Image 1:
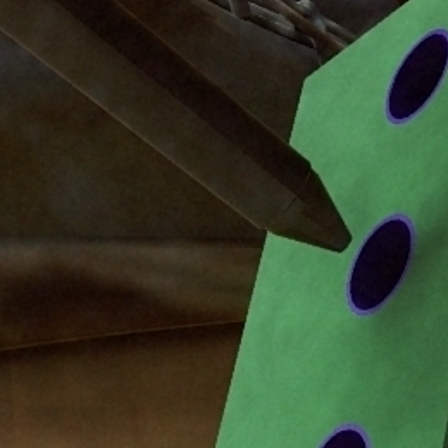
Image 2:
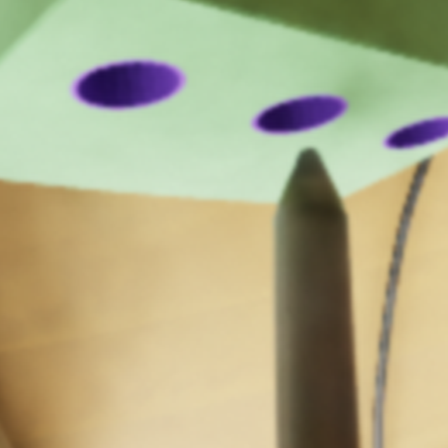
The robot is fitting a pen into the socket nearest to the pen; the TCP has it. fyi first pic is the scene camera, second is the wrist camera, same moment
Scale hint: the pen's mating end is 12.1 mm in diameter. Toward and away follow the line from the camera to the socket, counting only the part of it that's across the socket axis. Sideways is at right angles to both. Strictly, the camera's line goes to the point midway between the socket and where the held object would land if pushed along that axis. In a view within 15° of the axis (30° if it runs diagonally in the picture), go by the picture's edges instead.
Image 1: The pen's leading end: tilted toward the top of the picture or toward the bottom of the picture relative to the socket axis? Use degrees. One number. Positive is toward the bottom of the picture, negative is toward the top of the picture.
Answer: 11

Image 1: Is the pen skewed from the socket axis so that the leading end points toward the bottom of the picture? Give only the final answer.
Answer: yes

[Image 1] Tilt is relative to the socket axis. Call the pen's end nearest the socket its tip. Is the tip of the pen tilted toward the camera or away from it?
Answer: toward

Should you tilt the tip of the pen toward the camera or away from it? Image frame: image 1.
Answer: away
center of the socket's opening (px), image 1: (379, 264)
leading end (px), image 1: (347, 246)
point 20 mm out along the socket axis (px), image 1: (271, 209)
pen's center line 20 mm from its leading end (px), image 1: (242, 162)
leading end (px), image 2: (309, 149)
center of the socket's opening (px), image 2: (300, 115)
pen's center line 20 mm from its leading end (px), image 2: (312, 263)
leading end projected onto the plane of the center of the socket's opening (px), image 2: (301, 114)
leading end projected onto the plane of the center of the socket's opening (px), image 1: (381, 263)

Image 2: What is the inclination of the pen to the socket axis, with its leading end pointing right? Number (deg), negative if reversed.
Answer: 10
